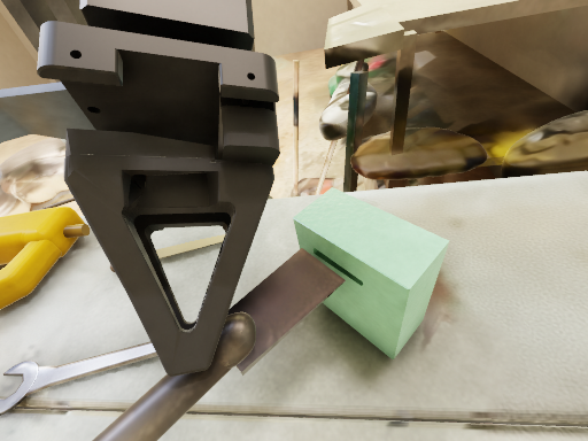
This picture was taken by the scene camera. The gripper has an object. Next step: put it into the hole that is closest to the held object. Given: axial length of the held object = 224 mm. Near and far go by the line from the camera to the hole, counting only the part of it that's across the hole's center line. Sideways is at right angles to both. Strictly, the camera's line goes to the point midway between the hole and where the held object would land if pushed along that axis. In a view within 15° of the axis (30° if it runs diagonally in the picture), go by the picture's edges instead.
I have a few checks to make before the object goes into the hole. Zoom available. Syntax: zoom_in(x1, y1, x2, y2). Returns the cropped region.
zoom_in(140, 111, 470, 441)
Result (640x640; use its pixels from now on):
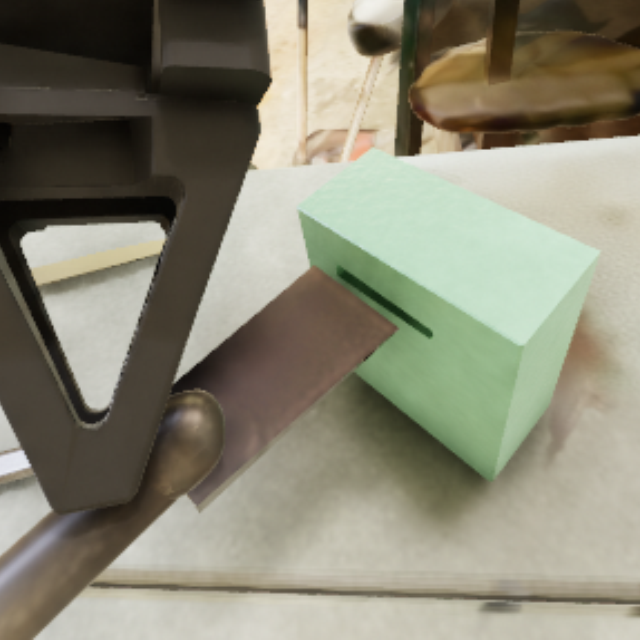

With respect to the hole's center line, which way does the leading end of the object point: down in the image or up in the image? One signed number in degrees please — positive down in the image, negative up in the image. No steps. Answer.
0

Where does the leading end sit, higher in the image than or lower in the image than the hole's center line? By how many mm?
higher, 5.7 mm

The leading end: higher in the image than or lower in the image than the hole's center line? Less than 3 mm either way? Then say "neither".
higher

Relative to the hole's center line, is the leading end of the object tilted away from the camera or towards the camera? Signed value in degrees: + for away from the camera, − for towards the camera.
-3

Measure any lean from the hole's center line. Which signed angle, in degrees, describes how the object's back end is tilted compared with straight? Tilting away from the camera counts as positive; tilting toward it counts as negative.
+3°
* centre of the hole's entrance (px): (381, 299)
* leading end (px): (353, 294)
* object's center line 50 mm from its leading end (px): (201, 435)
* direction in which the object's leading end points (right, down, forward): [0.73, -0.58, 0.37]
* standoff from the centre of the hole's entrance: 5.6 mm
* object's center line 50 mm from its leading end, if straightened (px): (201, 435)
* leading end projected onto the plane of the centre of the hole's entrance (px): (368, 281)
